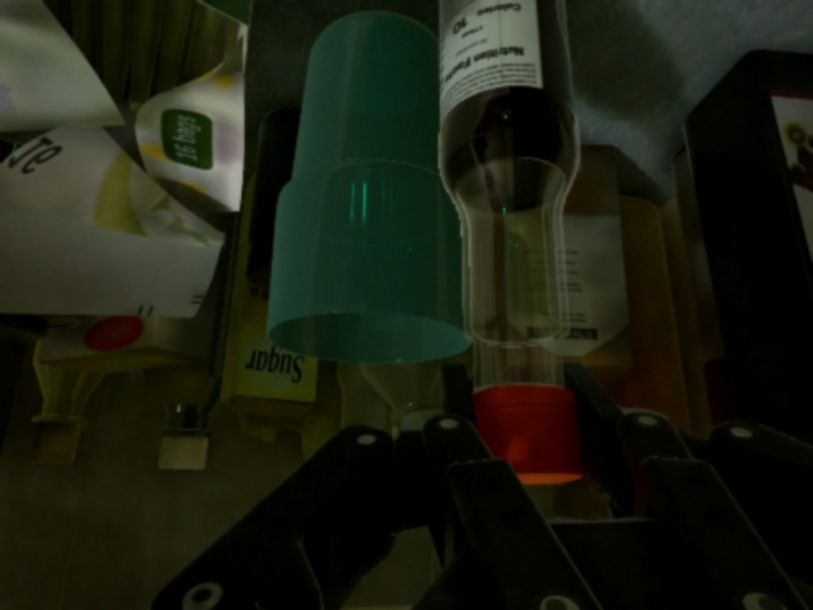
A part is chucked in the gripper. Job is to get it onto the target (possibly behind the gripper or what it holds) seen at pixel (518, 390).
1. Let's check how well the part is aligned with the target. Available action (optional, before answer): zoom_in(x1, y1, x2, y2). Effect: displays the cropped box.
zoom_in(410, 320, 600, 510)
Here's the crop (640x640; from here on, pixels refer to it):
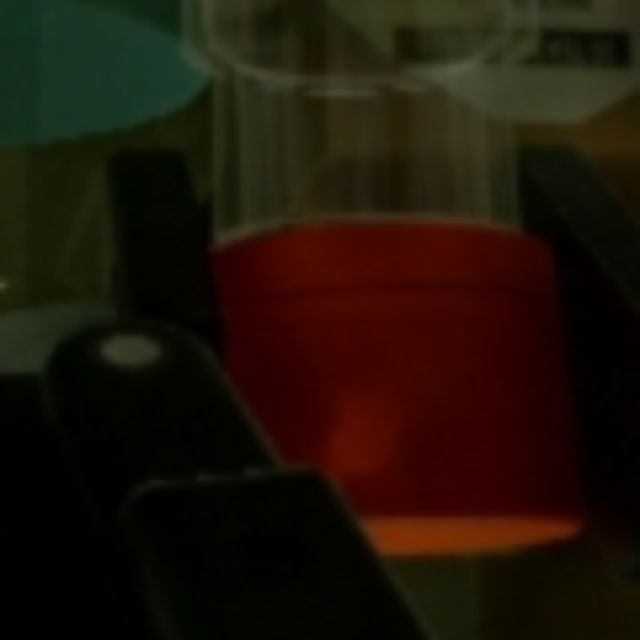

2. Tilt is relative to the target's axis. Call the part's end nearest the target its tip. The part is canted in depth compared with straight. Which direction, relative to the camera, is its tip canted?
Away from the camera

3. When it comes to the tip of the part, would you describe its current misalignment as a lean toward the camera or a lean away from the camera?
Away

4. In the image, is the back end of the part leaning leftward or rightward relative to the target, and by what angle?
Rightward, 2.8°

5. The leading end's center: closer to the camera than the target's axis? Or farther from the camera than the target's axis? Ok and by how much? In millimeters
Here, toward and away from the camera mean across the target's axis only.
Unclear from this view: probably between 7.0 mm closer and 6.0 mm farther. I'd look again from closer, or from another side.

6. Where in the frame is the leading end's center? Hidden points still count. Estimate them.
(361, 266)

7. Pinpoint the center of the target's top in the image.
(365, 239)

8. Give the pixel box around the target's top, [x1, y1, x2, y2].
[215, 213, 518, 260]

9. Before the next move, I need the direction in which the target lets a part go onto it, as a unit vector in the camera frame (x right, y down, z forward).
[0.02, -0.95, 0.31]

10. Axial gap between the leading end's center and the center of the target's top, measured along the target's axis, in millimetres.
2.4 mm

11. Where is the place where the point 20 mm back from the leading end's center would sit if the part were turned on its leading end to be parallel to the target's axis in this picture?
(372, 508)

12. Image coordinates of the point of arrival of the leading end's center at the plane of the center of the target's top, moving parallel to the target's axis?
(360, 238)

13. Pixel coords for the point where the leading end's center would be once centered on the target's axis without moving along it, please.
(366, 266)
